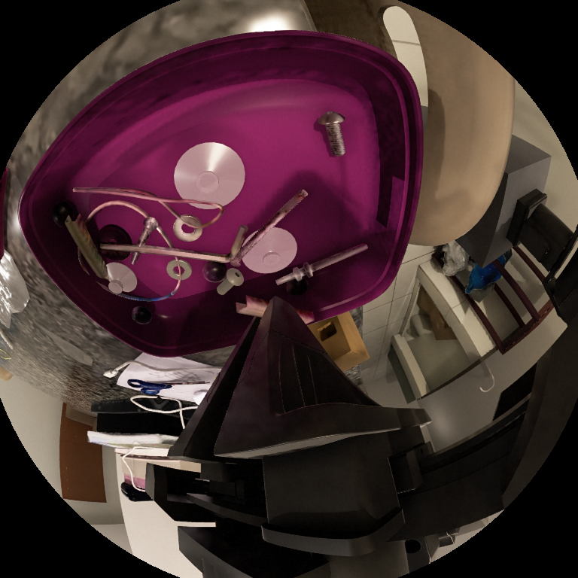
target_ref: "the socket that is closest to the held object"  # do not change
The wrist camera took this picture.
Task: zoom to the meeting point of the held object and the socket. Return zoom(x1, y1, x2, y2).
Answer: zoom(270, 290, 370, 390)
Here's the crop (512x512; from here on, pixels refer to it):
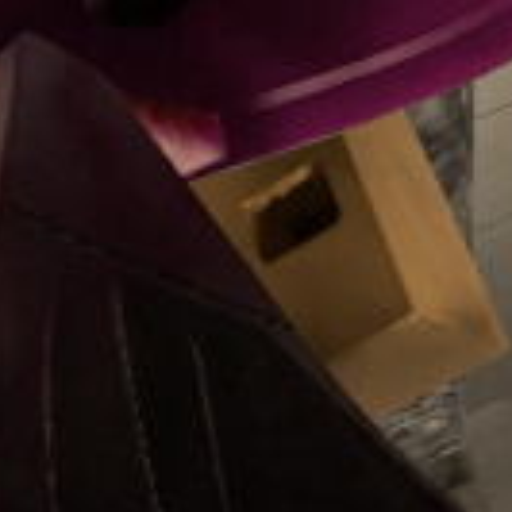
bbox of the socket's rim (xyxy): [241, 155, 343, 267]
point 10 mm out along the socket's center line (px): [247, 191]
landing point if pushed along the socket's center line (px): [297, 199]
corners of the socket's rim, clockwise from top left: [241, 205], [319, 155], [343, 219], [262, 267]
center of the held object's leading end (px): [195, 148]
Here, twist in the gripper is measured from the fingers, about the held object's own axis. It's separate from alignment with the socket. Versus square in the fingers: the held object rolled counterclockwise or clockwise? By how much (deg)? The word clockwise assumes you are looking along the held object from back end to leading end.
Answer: clockwise, 14 deg
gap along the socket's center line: 21.8 mm
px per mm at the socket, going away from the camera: 6.4
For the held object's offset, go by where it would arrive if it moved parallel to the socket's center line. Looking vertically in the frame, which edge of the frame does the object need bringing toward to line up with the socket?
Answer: The bottom edge
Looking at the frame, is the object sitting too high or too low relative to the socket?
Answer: Too high
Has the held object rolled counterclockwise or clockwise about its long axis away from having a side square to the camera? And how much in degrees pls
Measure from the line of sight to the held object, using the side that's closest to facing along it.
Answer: counterclockwise, 30 deg
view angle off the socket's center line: 35 deg
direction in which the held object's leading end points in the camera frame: [0.68, 0.23, 0.70]
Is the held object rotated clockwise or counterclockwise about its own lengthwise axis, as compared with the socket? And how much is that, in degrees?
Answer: clockwise, 11 deg
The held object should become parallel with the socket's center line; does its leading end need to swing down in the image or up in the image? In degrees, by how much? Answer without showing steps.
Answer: down, 9 deg
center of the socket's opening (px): [291, 212]
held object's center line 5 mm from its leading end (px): [167, 143]
